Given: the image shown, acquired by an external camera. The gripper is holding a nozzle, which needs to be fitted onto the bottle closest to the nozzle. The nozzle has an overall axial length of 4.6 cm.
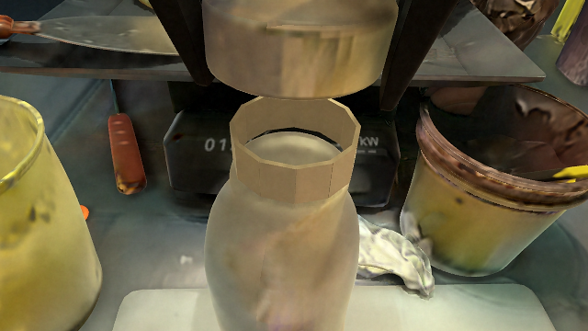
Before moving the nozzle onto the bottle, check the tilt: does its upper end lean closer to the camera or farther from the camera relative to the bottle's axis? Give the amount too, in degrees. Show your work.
If it were straight, the nozzle would be seen about 63° from end-on
It's seen about 64° from end-on
Its upper end leans 64 - 63 = 1° farther from the camera, so its bottom points closer to the camera
Answer: Farther, 1 degree
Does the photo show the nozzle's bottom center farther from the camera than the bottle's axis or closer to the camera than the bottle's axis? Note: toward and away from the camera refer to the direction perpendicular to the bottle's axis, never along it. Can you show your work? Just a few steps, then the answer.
Bottom at [295, 62], bottle at [295, 124]
Gap along the axis ≈ 21.4 mm
Pushed straight on, it lands at [292, 129]
Its miss has a component of 5.2 px closer to the camera
Scale that way ≈ 2.02 px/mm
Offset = 5.2 / 2.02 = 2.6 mm
Answer: Closer
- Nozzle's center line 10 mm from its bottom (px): [296, 23]
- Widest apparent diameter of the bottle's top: 130 px
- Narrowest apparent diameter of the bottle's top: 78 px
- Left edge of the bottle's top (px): [230, 121]
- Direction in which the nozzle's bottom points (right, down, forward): [-0.02, 0.75, 0.66]
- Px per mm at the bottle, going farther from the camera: 2.0
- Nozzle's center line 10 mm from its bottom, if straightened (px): [296, 23]
